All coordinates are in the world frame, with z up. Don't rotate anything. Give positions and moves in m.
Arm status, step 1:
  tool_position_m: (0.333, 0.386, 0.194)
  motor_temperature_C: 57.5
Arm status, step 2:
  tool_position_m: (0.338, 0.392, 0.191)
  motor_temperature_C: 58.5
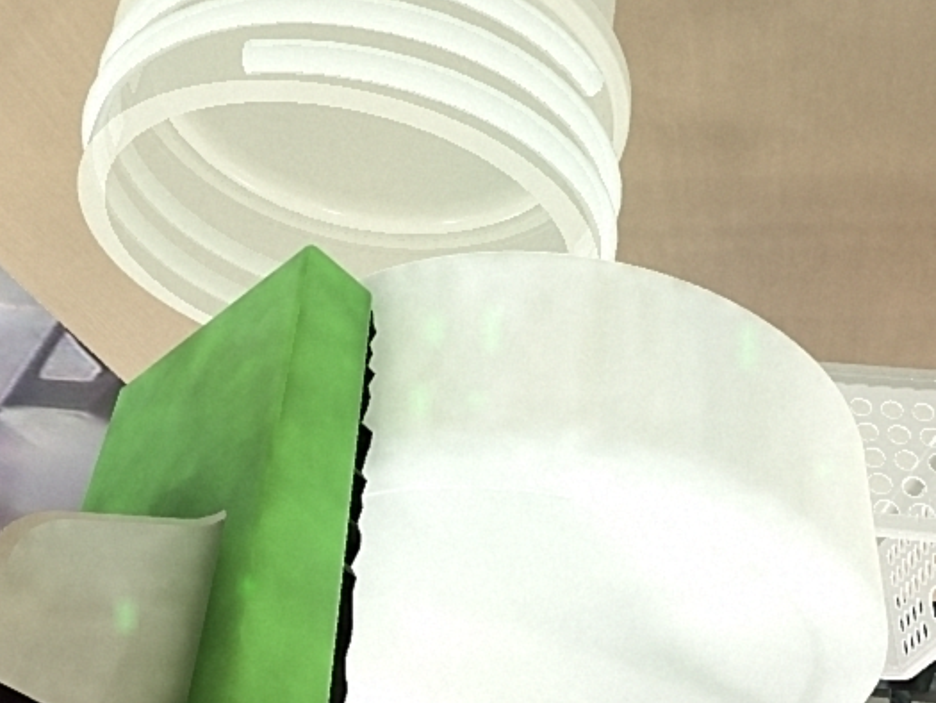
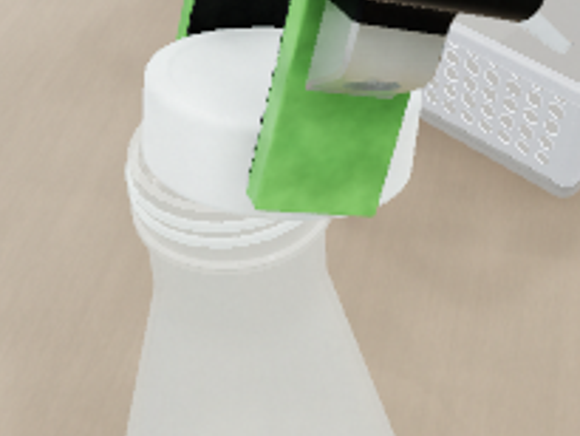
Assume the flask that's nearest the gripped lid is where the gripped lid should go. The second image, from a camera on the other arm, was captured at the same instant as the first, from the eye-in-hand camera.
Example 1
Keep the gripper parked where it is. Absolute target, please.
(0.338, 0.392, 0.191)
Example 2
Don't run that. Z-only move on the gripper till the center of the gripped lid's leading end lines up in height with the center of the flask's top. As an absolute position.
(0.338, 0.392, 0.179)
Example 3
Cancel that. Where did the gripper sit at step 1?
(0.333, 0.386, 0.194)
